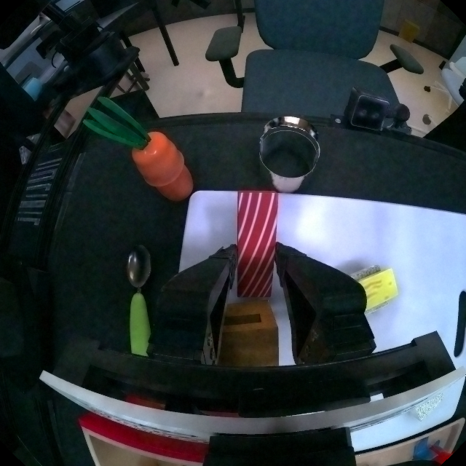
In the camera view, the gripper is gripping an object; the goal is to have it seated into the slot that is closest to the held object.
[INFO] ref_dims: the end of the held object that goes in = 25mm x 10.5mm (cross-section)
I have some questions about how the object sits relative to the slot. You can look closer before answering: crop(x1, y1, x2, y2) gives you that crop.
crop(160, 170, 370, 380)
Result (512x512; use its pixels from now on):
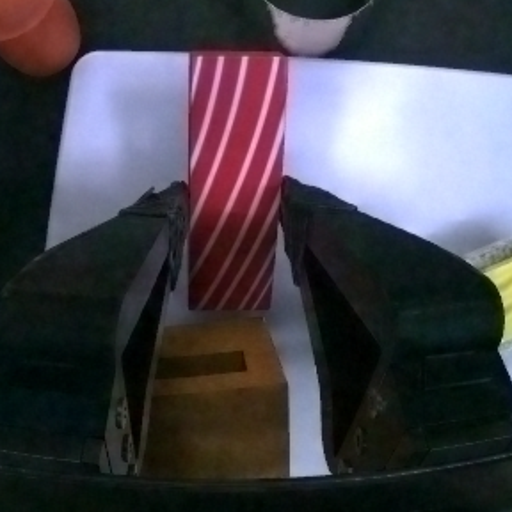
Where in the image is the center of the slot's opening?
[195, 365]
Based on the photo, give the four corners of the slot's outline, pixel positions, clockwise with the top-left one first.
[146, 359], [242, 350], [247, 371], [143, 380]
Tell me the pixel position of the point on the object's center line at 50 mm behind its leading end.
[235, 148]
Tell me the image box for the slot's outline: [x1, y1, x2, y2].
[143, 350, 247, 380]
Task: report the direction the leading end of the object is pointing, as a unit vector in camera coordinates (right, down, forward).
[0.00, 0.95, 0.32]
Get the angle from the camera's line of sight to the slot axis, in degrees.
61 degrees
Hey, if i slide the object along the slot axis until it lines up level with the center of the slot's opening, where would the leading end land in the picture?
[229, 320]
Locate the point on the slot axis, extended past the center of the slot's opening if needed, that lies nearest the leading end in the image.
[193, 345]
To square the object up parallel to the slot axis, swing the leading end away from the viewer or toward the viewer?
toward
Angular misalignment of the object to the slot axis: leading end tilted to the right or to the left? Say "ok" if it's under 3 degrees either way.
left
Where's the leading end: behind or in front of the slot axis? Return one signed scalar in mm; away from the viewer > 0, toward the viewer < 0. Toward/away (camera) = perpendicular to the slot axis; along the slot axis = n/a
+27
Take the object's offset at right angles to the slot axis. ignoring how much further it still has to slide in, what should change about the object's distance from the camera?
make it closer
